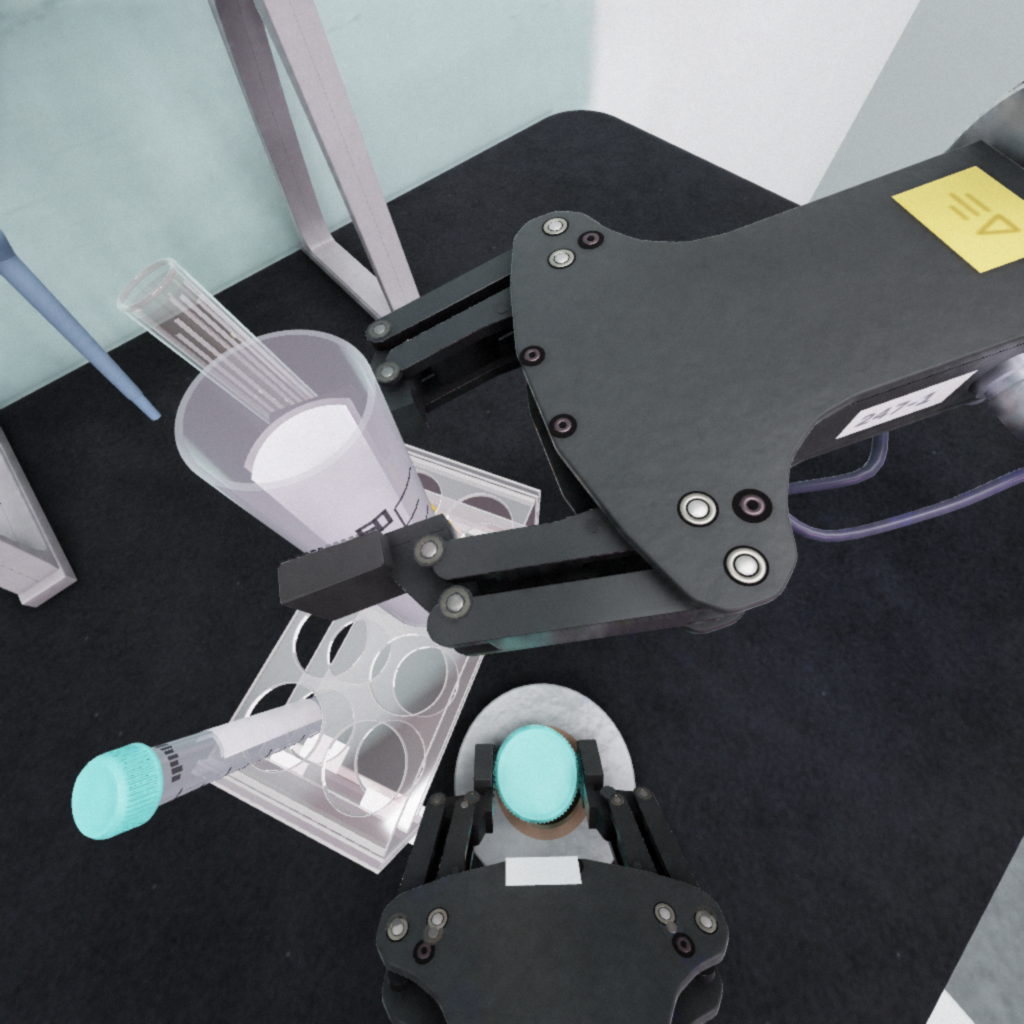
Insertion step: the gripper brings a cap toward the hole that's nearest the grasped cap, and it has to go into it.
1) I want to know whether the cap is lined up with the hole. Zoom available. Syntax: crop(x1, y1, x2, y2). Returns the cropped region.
crop(420, 660, 640, 880)
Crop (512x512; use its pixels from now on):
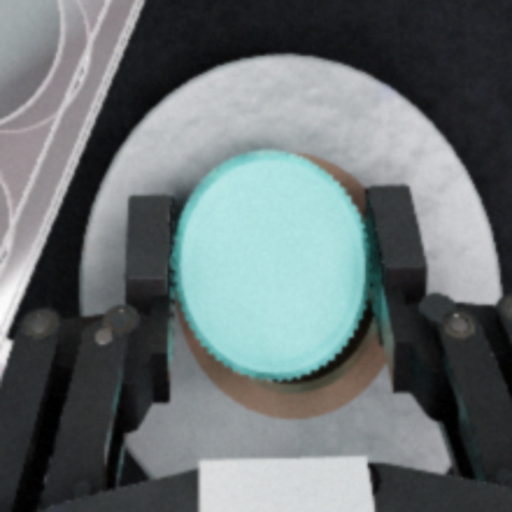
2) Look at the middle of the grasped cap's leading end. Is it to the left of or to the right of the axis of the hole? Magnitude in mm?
Left, 3.7 mm
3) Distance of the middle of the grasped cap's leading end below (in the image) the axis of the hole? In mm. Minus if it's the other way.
-4.4
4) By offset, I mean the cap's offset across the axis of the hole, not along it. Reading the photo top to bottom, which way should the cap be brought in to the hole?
Toward the bottom
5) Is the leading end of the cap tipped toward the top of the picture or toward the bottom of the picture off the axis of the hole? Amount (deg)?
Down, 1°
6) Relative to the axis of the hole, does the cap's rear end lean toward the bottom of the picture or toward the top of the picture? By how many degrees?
Up, 1°
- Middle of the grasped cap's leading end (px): (269, 256)
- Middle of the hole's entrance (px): (289, 279)
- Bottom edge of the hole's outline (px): (292, 393)
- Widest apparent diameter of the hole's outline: 220 px
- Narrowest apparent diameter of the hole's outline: 188 px
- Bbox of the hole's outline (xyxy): [195, 174, 384, 393]
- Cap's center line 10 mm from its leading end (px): (271, 260)
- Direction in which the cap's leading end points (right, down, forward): [0.01, 0.45, 0.89]
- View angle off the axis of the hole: 6°
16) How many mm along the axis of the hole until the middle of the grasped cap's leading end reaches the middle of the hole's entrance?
Hard to tell when looking along the axis: probably 0 to 17 mm. A look from the side would help.
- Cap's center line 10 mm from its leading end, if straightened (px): (271, 262)
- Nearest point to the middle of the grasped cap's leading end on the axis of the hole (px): (291, 285)
